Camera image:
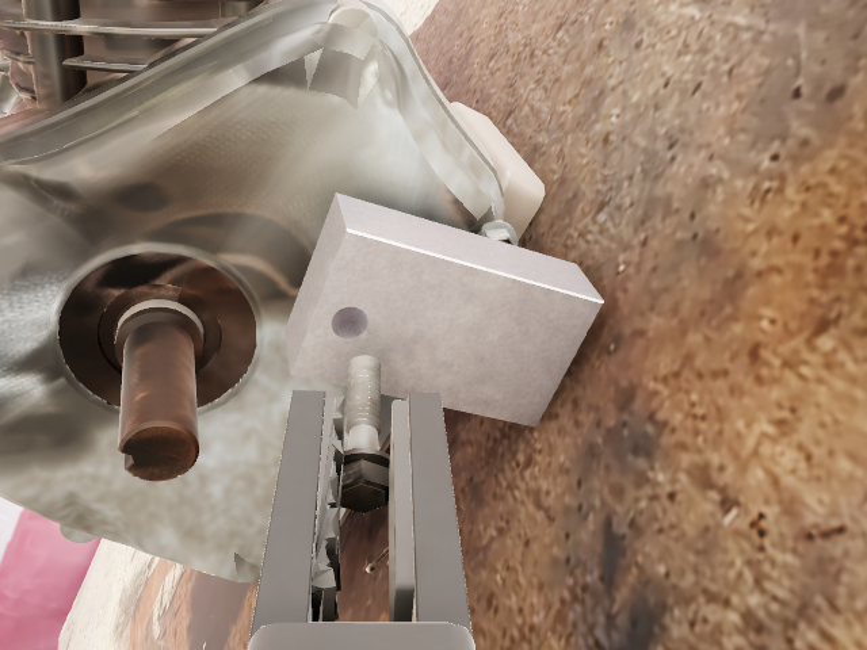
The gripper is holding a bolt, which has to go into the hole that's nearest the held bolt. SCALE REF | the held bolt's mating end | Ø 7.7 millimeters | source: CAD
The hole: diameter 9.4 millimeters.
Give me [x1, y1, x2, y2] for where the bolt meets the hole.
[260, 280, 470, 490]
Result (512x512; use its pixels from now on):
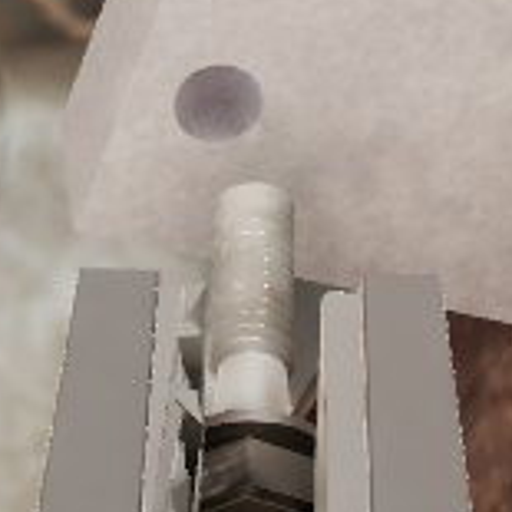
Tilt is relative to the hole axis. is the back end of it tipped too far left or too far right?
left
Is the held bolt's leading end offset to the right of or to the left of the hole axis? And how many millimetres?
Right, 1 mm
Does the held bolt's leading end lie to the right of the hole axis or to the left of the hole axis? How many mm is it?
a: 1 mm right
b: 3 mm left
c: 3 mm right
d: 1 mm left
a
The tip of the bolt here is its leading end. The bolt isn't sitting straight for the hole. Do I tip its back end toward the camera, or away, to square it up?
Toward
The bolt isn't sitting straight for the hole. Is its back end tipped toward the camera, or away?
Away
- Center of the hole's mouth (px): (218, 103)
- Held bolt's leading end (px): (254, 210)
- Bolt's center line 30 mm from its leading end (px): (250, 463)
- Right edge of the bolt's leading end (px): (294, 205)
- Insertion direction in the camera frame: [-0.21, -0.51, 0.83]
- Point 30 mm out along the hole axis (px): (259, 267)
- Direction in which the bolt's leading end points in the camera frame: [-0.04, -0.70, 0.71]
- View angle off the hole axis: 32°
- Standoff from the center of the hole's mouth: 21 mm
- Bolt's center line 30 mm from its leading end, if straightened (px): (304, 403)
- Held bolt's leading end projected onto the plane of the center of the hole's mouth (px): (226, 101)
